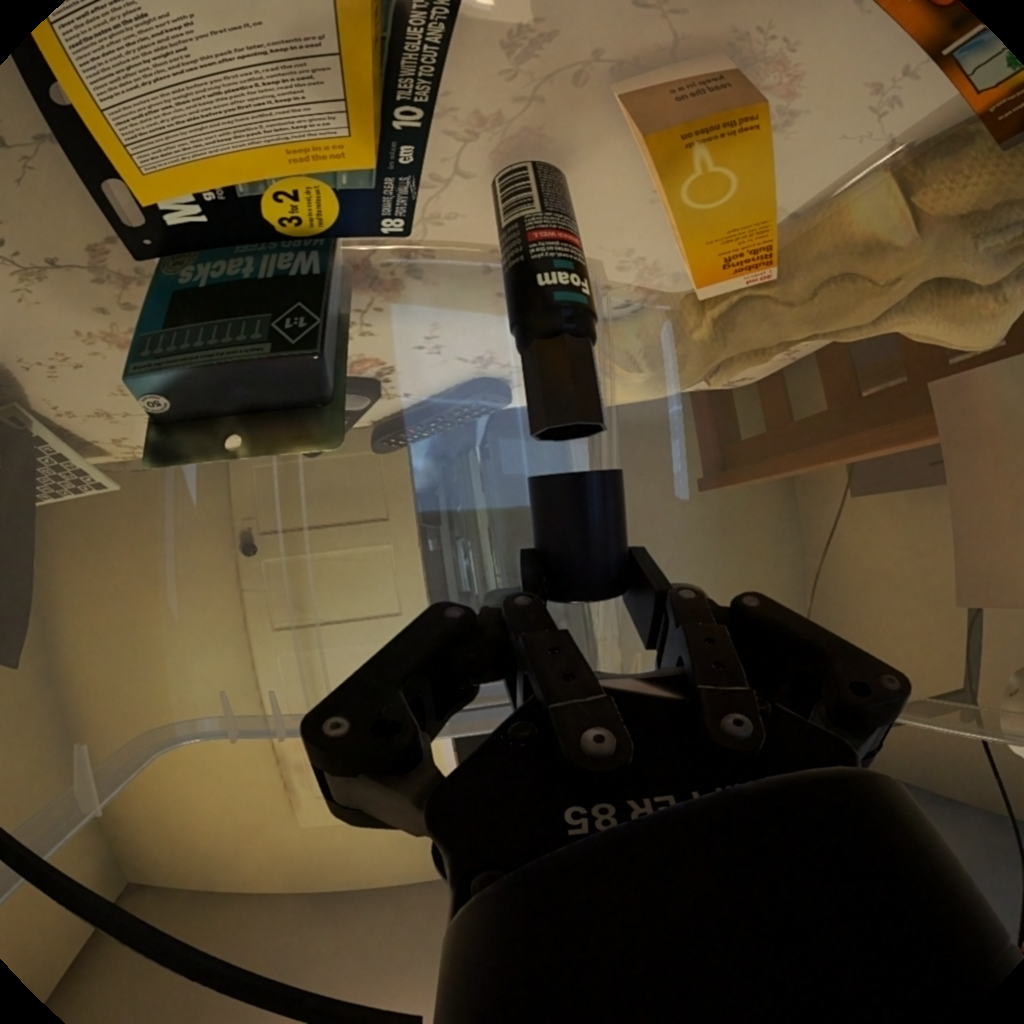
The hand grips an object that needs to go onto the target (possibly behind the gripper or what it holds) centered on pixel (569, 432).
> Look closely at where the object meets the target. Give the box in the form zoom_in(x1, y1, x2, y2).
zoom_in(430, 340, 700, 610)
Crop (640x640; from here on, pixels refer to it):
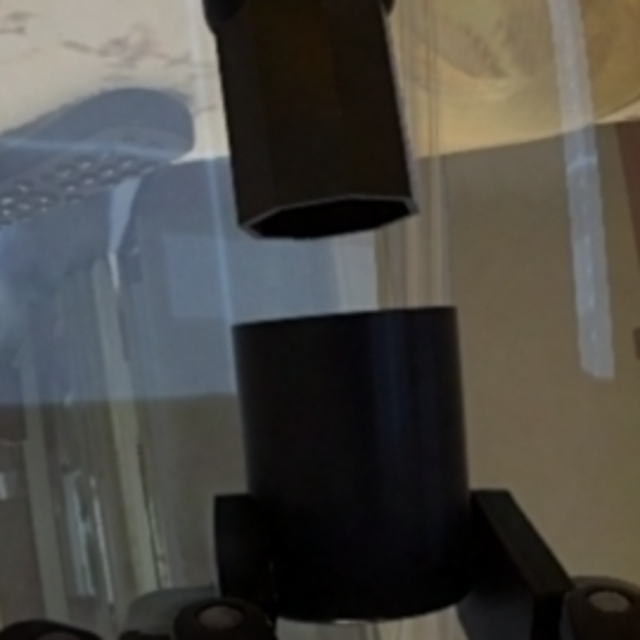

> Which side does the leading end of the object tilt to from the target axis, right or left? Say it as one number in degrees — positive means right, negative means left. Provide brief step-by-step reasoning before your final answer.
Leading end at [343, 315]
30 mm back along its center line: [359, 511]
If it were straight, that would be at [367, 513]
The difference has a component of 8.0 px left
At about 6.59 px/mm, that's 8.0 / 6.59 = 1.2 mm
Its tail end leans asin(1.2 / 30) = 2° that way, so its leading end points right
Final answer: 2

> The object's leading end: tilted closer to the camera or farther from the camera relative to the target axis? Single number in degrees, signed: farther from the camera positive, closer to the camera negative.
-6

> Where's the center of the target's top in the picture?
[331, 219]

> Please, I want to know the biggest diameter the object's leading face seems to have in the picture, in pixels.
228 px

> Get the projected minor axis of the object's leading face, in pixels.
6 px

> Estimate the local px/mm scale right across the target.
6.5

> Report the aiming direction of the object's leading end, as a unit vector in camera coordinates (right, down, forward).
[-0.09, -1.00, -0.05]

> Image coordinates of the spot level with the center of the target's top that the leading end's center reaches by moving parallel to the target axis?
[330, 218]
